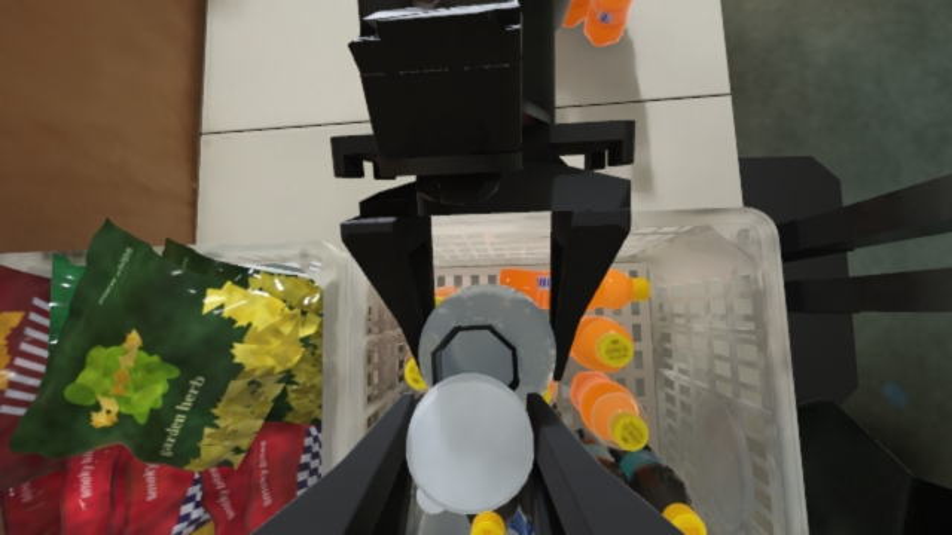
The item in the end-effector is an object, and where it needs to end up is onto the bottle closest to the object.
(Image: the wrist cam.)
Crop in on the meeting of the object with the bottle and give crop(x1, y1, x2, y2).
crop(290, 215, 610, 535)
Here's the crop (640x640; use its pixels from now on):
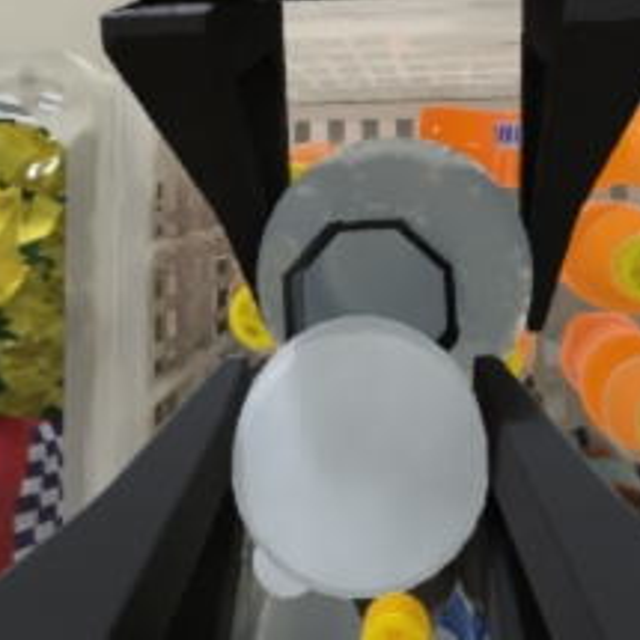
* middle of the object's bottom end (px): [361, 433]
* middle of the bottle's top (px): [368, 307]
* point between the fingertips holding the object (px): [361, 392]
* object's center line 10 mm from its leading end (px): [360, 460]
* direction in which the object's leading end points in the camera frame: [-0.01, 0.09, 1.00]
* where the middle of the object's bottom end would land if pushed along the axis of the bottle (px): [364, 424]
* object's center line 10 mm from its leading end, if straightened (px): [352, 459]

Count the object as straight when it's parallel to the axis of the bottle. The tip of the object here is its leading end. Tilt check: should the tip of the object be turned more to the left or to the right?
right

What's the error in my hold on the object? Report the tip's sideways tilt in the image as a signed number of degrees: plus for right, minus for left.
-5.5°

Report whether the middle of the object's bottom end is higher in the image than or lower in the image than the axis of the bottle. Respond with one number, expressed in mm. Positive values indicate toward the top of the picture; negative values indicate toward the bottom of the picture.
-15.1

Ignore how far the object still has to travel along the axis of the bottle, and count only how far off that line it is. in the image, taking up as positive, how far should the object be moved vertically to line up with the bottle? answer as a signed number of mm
+15.1 mm
